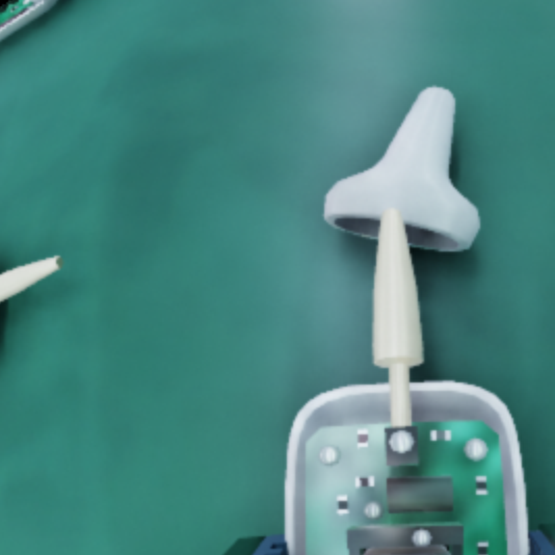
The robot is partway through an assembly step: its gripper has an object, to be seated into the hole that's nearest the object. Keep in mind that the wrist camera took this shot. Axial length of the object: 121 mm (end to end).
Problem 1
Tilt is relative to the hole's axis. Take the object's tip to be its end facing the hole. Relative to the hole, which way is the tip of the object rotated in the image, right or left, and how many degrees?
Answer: Left, 15 degrees
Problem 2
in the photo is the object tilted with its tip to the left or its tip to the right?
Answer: left
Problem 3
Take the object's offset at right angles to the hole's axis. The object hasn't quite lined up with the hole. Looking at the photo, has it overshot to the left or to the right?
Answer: It has overshot to the left.
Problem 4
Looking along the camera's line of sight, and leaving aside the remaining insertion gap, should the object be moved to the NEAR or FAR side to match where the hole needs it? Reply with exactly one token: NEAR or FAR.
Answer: FAR
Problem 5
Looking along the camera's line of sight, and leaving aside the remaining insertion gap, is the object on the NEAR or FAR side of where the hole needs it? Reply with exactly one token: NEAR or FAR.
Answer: NEAR
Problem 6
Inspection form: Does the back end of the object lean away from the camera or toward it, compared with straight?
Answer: The back end leans 9° toward the camera.
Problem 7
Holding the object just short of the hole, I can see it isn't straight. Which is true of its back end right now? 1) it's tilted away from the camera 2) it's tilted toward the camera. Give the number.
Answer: 2
